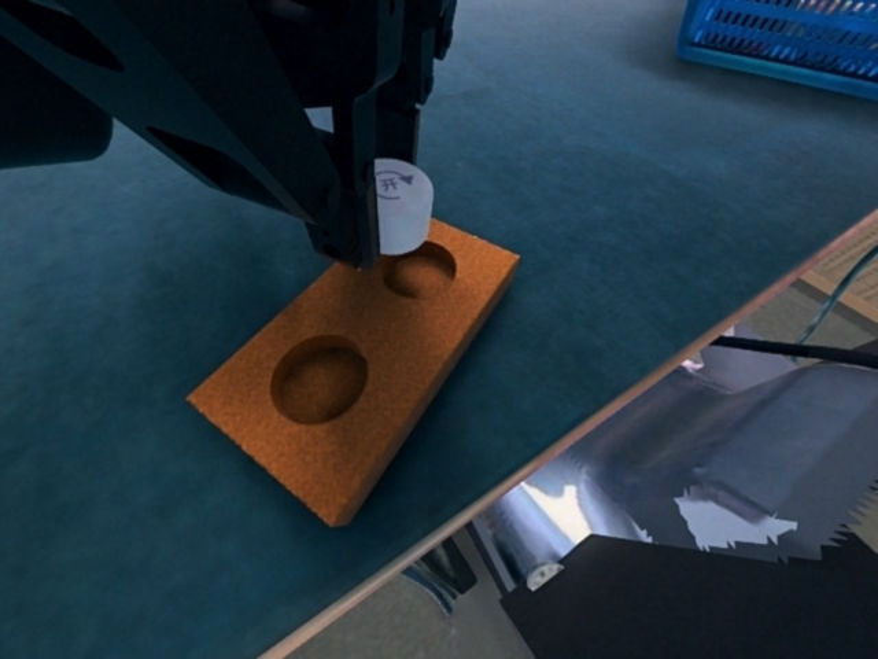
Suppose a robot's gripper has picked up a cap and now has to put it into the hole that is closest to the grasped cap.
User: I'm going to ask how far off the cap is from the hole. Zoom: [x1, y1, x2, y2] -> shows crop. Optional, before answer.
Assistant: [270, 130, 470, 330]
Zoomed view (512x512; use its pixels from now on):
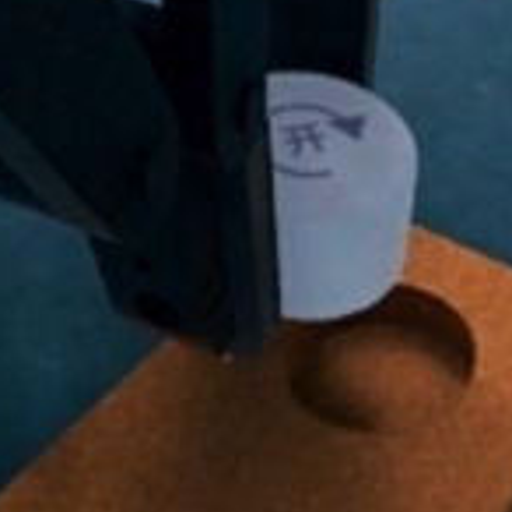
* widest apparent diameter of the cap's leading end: 203 px
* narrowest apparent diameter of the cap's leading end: 146 px
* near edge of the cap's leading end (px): (313, 321)

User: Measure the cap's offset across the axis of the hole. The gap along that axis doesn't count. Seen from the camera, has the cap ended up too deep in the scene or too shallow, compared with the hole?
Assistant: Too deep

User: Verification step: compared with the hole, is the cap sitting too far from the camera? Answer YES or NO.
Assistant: YES
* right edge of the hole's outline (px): (474, 341)
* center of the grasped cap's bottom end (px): (306, 243)
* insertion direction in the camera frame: [0.00, 0.51, 0.86]
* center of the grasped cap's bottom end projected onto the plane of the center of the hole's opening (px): (324, 348)
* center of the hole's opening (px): (378, 352)

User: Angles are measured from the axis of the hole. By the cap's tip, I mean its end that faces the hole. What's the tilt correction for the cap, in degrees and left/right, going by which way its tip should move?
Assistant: 7° right
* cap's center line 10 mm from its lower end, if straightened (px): (296, 187)
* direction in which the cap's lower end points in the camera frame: [-0.14, 0.46, 0.88]

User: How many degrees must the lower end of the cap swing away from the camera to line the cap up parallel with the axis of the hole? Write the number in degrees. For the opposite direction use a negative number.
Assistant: -4

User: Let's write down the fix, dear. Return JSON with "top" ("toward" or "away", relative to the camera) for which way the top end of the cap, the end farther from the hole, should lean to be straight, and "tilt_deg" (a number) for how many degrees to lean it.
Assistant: {"top": "away", "tilt_deg": 4}
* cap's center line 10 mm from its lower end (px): (306, 191)
